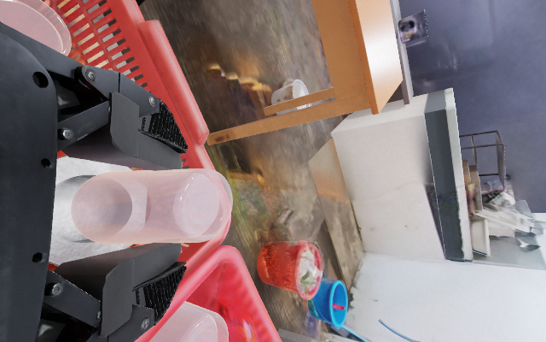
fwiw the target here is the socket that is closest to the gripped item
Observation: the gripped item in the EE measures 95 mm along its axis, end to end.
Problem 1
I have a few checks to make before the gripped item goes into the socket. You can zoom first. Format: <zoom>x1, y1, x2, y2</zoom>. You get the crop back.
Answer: <zoom>0, 30, 310, 340</zoom>
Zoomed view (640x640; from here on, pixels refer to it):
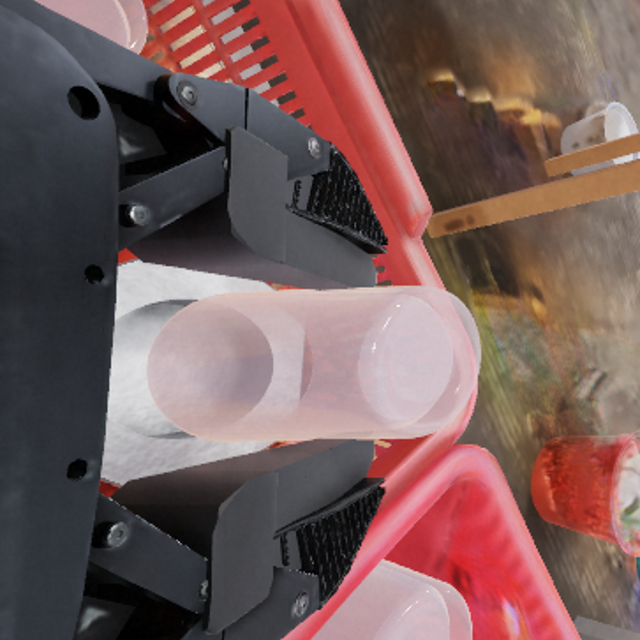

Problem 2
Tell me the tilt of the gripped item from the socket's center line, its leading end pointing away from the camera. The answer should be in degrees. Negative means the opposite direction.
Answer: -10

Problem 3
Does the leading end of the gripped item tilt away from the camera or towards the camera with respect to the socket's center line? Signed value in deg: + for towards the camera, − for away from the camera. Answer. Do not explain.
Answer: 10

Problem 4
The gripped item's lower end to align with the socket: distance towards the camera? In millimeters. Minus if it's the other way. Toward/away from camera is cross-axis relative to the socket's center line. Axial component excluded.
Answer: 3.3

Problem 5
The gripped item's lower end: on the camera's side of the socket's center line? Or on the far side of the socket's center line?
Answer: far side

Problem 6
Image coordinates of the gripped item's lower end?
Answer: (241, 365)

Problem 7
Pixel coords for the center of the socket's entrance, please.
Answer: (190, 367)

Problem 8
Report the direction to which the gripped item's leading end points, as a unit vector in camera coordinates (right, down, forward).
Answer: [-0.90, 0.07, 0.43]

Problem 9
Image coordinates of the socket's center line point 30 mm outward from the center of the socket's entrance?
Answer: (221, 366)

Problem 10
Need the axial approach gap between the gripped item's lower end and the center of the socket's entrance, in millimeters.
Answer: 39.2 mm

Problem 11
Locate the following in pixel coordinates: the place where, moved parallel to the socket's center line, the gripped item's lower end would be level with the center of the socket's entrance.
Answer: (199, 366)

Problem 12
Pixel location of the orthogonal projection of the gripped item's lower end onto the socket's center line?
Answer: (232, 366)
